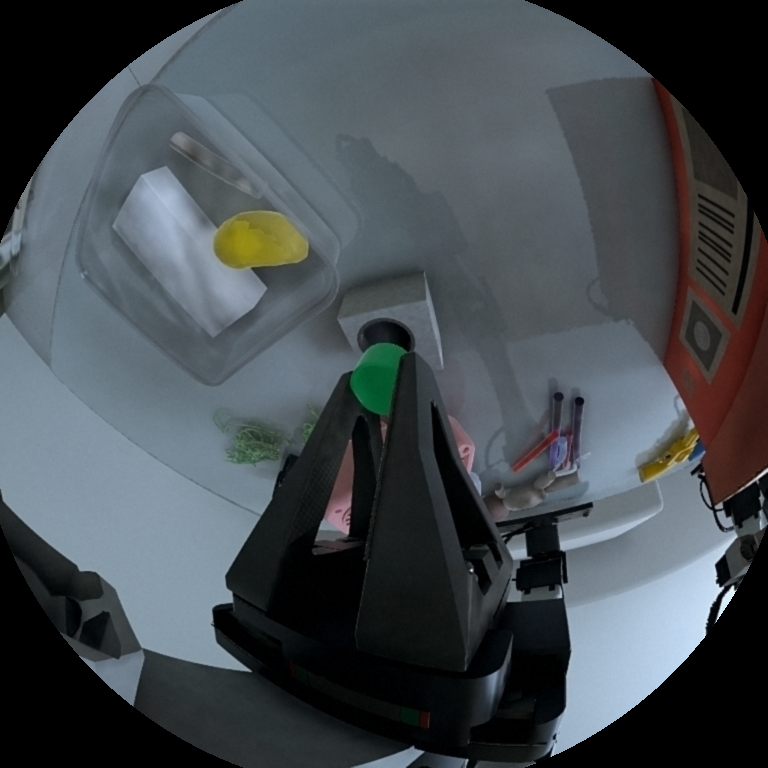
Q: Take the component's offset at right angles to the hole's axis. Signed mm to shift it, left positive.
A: 2.3 mm
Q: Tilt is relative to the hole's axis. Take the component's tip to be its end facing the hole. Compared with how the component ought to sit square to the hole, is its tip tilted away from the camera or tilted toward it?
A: Away from the camera
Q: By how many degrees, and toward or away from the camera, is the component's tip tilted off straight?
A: 10 degrees, away from the camera.
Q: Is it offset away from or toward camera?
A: Toward
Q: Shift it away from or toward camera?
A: Away
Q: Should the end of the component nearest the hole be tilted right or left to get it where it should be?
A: left
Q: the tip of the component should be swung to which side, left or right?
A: left
